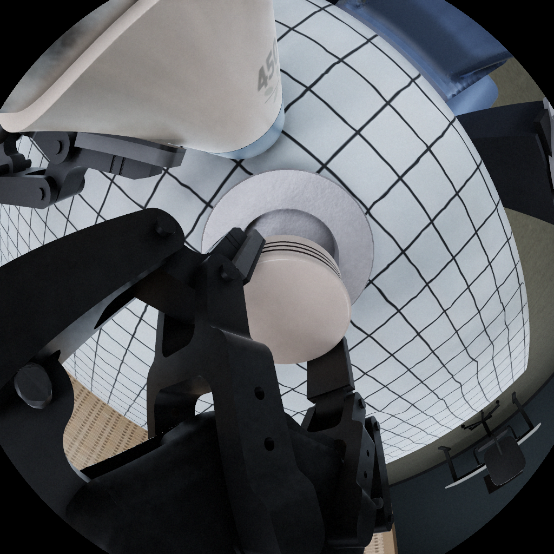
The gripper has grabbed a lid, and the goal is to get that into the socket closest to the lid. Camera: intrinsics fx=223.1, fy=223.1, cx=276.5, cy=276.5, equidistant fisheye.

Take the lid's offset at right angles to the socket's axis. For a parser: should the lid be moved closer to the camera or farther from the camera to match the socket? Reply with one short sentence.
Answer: It should be moved closer to the camera.
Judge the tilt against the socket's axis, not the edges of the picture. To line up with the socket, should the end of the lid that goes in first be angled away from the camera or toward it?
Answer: away
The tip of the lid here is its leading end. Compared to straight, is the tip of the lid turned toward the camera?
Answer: Yes
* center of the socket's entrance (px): [287, 261]
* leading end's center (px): [284, 289]
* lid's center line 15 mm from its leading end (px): [283, 306]
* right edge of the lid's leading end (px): [340, 292]
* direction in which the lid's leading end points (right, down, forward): [0.07, -0.48, 0.88]
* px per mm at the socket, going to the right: 1.6
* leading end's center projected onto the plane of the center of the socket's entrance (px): [285, 271]
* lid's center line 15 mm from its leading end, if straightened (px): [283, 304]
